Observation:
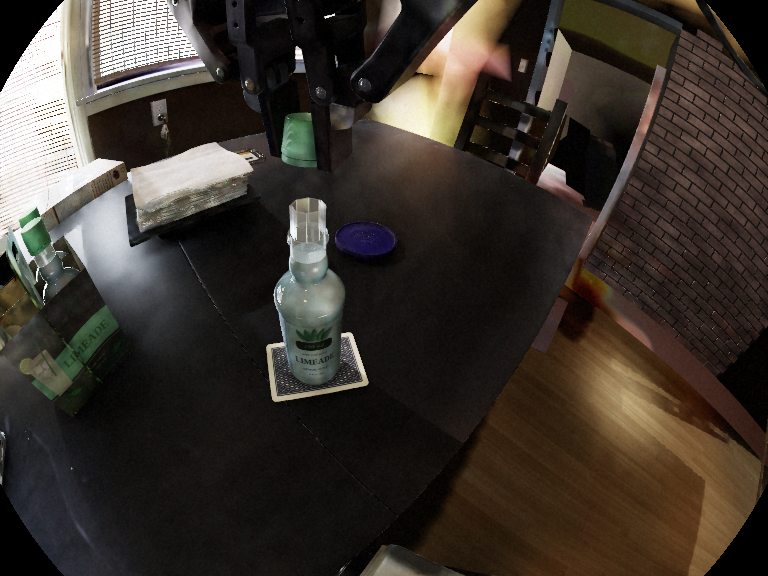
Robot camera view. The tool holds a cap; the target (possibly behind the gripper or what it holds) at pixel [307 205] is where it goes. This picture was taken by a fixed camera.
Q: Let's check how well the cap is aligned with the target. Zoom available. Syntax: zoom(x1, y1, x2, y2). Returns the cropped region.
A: zoom(210, 110, 390, 290)
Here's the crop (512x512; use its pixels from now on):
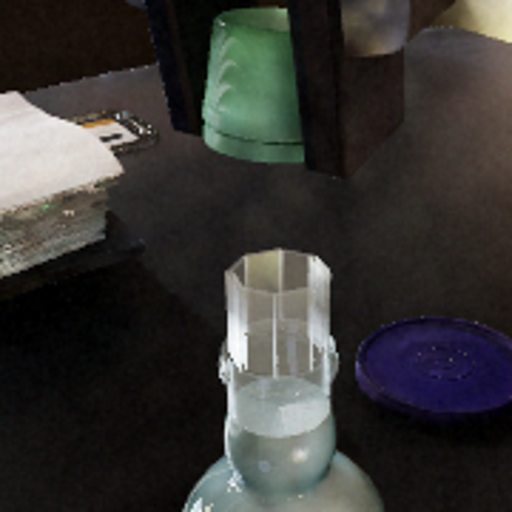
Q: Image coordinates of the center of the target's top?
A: (277, 271)
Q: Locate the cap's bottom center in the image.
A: (272, 140)
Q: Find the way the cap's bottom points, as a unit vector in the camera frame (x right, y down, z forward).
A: [-0.21, 0.73, 0.65]
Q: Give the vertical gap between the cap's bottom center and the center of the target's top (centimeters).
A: 2.75 cm
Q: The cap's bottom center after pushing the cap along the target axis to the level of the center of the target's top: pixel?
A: (271, 273)
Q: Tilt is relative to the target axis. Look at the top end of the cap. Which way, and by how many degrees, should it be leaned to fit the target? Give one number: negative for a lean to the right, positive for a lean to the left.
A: +4.5°
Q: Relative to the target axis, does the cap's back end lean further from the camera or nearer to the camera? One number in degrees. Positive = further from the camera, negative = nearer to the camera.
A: 0.3
